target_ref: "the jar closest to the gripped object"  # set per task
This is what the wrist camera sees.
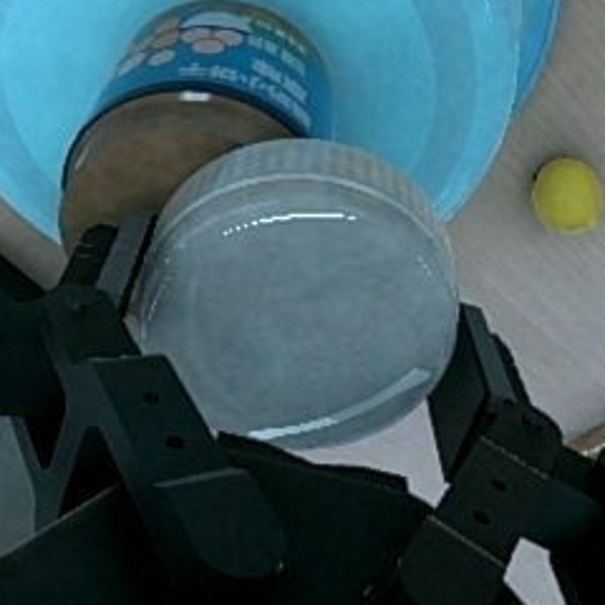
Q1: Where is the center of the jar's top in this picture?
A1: x=187, y=237

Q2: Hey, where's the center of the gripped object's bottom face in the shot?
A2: x=302, y=269

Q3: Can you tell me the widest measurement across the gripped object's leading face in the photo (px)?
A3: 300

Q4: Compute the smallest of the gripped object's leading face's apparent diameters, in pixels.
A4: 245

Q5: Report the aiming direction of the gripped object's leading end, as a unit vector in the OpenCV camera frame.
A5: [-0.02, -0.42, 0.91]

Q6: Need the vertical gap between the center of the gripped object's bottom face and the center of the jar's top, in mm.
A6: 8.9

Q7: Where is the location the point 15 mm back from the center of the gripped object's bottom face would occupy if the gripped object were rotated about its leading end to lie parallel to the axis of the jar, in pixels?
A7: x=297, y=316

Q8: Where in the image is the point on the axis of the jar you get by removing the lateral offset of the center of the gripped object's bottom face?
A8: x=180, y=262

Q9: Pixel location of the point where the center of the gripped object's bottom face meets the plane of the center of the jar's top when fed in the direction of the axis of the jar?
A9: x=304, y=244

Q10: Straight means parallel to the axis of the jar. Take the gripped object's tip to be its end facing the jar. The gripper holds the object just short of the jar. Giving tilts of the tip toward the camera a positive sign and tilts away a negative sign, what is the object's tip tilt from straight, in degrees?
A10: -5°

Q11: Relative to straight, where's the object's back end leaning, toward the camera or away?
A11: It's leaning toward the camera.
